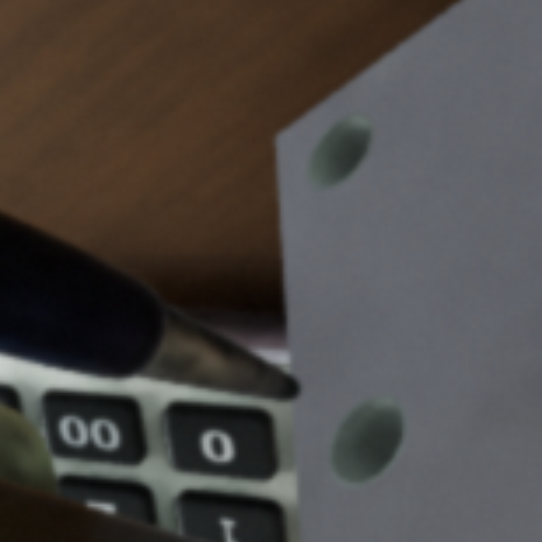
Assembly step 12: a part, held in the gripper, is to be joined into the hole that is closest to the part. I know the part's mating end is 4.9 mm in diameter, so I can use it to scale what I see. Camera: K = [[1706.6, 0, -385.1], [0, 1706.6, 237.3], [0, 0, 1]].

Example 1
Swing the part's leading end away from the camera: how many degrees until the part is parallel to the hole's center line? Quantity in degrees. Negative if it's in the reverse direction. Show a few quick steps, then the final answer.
Leading end at [295, 391]
20 mm back along its center line: [106, 323]
If it were straight, that would be at [102, 286]
The difference has a component of 18.2 px nearer to the camera
At about 6.35 px/mm, that's 18.2 / 6.35 = 2.9 mm
Its back end leans asin(2.9 / 20) = 8° that way, so its leading end points further from the camera
=> -8
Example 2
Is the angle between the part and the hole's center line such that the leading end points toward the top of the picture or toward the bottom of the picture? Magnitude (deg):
Up, 7°
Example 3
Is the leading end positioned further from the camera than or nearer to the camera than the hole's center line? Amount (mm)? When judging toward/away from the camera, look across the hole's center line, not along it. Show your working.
Leading end at [295, 391], hole at [367, 441]
Gap along the axis ≈ 9.7 mm
Pushed straight in, it lands at [383, 439]
Its miss has a component of 13.5 px nearer to the camera
Scale that way ≈ 7.98 px/mm
Offset = 13.5 / 7.98 = 1.7 mm
=> Nearer, 1.7 mm
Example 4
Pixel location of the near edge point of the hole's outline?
[394, 456]
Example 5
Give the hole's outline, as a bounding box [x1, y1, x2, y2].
[332, 399, 403, 482]
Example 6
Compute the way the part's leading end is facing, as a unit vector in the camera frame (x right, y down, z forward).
[0.88, 0.30, 0.36]
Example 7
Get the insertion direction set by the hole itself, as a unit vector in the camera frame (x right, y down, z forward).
[0.87, 0.44, 0.24]
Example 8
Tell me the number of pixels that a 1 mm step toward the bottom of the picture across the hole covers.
11.8
